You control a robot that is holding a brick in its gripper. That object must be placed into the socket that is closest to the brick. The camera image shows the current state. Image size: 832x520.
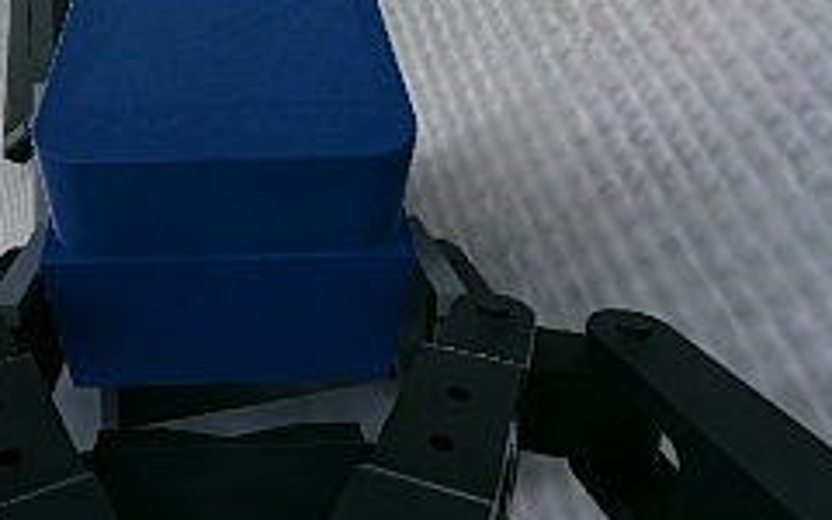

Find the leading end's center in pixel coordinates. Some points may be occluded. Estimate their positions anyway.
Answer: (231, 261)
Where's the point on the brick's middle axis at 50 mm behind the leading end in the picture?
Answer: (226, 85)
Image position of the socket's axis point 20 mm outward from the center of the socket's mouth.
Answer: (228, 228)
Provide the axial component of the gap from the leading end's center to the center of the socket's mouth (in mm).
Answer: 7.8 mm
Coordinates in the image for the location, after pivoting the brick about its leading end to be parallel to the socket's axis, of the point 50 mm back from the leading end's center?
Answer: (228, 115)
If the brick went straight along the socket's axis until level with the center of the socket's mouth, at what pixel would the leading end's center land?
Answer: (231, 278)
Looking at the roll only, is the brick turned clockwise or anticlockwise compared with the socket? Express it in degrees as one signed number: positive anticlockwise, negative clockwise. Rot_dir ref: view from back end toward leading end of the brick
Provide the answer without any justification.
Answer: -9
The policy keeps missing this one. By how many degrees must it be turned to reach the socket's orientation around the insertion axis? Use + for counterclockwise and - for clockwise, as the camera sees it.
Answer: 9°
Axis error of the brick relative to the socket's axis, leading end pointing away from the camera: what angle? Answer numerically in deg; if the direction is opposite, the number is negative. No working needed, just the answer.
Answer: -9
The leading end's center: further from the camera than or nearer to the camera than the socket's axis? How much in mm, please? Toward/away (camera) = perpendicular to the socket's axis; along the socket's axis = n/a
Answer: Nearer, 0.9 mm
